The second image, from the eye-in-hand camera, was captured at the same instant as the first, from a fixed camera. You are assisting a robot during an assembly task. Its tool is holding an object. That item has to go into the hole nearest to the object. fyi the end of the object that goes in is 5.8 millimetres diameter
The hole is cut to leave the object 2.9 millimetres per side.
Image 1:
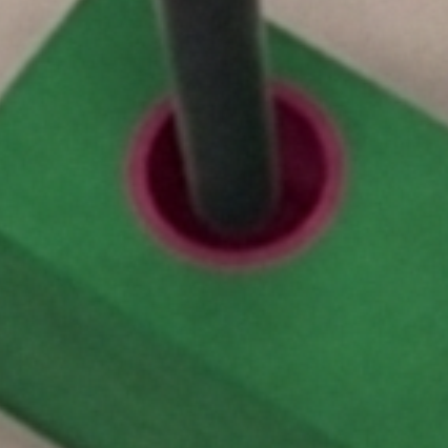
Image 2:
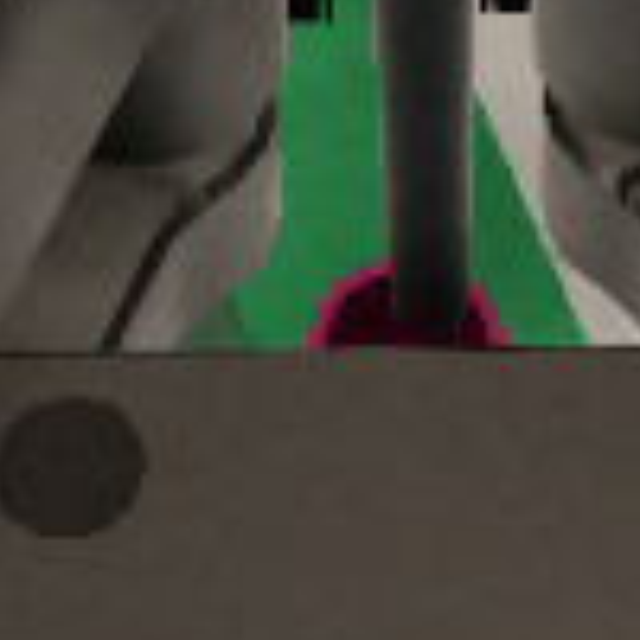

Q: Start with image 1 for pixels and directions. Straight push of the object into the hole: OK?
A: No. Swing the object's back end 5 deg towards the camera, pivoting on its leading end. Shift the object 2.9 mm away from the camera. Then guide it straight in.
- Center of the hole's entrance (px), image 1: x=236, y=169
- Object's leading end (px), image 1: x=237, y=203
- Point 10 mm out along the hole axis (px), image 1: x=230, y=96
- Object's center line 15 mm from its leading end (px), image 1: x=218, y=74
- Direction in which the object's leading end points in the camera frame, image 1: [0.04, 0.51, 0.86]
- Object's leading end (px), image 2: x=429, y=306
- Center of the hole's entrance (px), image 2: x=406, y=348
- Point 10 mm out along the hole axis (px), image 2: x=406, y=267
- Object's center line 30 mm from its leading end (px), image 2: x=424, y=85
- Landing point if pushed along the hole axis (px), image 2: x=429, y=315
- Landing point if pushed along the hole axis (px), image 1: x=237, y=211
